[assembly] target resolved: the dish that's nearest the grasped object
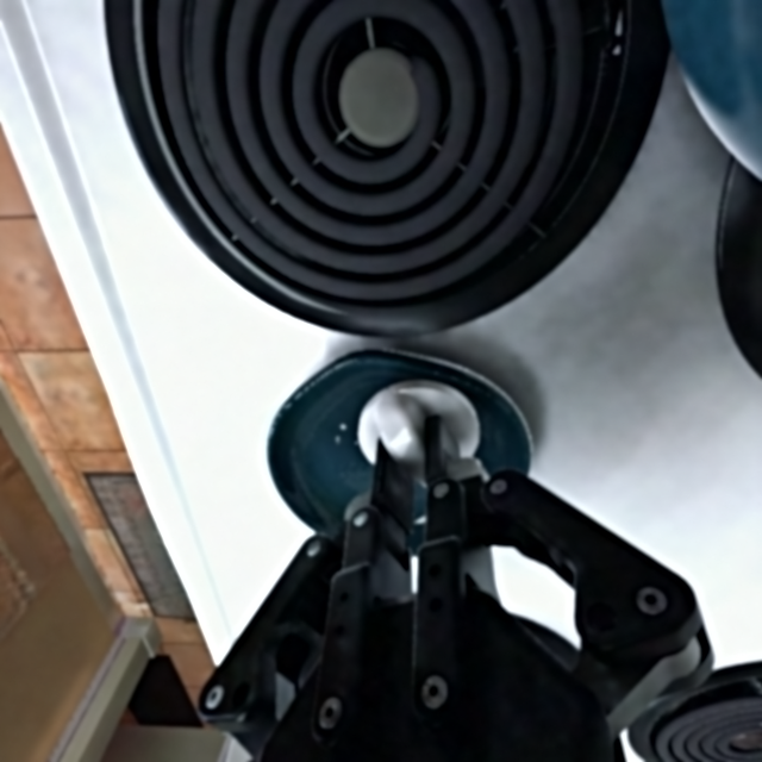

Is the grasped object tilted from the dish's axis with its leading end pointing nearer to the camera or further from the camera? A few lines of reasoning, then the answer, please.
If it were straight, the grasped object would be seen about 36° from end-on
It's seen about 40° from end-on
Its rear end leans 40 - 36 = 4° further from the camera, so its leading end points nearer to the camera
So: Nearer
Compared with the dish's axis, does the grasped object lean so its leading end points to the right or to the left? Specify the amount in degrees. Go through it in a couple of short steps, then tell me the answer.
Leading end at (418, 429)
20 mm back along its center line: (419, 461)
If it were straight, that would be at (419, 458)
The difference has a component of 0.2 px to the right
At about 2.54 px/mm, that's 0.2 / 2.54 = 0.1 mm
Its rear end leans asin(0.1 / 20) = 0° that way
So: 0°
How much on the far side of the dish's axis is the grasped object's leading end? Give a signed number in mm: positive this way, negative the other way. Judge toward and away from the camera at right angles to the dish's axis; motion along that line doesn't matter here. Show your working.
Leading end at (418, 429), dish at (396, 471)
Gap along the axis ≈ 10.5 mm
Pushed straight in, it lands at (418, 415)
Its miss has a component of 56.4 px nearer to the camera
Scale that way ≈ 1.7 px/mm
Offset = 56.4 / 1.7 = 33.2 mm
So: -33.2
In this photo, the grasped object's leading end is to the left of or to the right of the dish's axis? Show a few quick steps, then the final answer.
Leading end at (418, 429), dish at (396, 471)
Gap along the axis ≈ 10.5 mm
Pushed straight in, it lands at (418, 415)
Its miss has a component of 20.9 px to the right
Scale that way ≈ 2.13 px/mm
Offset = 20.9 / 2.13 = 9.8 mm
So: Right
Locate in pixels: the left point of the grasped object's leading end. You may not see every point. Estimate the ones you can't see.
(360, 428)
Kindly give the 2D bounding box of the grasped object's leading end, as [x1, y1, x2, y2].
[360, 380, 477, 470]
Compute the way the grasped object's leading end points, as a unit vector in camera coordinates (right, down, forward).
[0.05, -0.56, 0.83]
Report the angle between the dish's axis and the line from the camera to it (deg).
41
